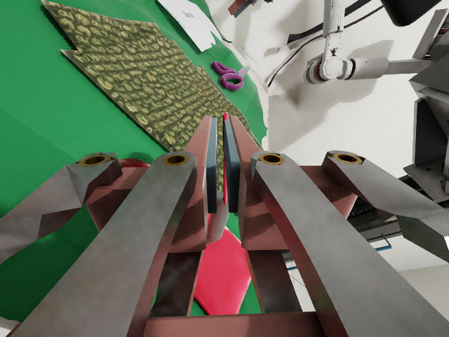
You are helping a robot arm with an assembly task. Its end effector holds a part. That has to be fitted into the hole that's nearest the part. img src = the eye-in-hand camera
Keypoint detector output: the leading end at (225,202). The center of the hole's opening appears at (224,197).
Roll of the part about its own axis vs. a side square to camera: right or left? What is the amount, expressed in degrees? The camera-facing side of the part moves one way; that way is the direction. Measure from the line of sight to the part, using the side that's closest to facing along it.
Unclear from this view: probably between 27.0 degrees left and 13.0 degrees right. I'd look again from closer, or from another side.
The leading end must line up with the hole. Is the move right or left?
left
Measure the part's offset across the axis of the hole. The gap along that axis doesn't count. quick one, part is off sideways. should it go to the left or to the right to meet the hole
to the left
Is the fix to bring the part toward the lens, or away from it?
Away from the lens, 7.9 mm.
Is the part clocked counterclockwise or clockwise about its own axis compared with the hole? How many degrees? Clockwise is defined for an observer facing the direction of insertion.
Can't tell exactly from this view: probably between 14.0 degrees clockwise and 26.0 degrees counterclockwise. A closer look or another angle would help.
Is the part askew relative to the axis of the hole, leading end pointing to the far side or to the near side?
near side
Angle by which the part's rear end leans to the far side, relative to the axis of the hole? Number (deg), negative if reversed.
3.6
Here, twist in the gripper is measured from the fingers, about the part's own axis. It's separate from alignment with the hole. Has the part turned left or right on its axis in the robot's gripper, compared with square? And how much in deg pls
Hard to tell from this view: somewhere between 19.0 degrees left and 21.0 degrees right. A closer look or another angle would help.
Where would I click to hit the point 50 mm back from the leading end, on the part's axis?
(225,133)
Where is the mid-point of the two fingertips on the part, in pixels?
(220,134)
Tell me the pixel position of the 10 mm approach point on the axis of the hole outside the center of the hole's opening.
(227,186)
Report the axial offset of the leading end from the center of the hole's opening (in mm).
1.7 mm
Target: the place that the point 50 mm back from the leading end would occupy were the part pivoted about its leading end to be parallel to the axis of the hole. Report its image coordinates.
(244,138)
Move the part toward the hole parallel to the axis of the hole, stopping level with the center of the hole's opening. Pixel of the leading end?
(224,204)
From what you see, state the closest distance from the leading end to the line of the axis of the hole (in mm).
8.1 mm
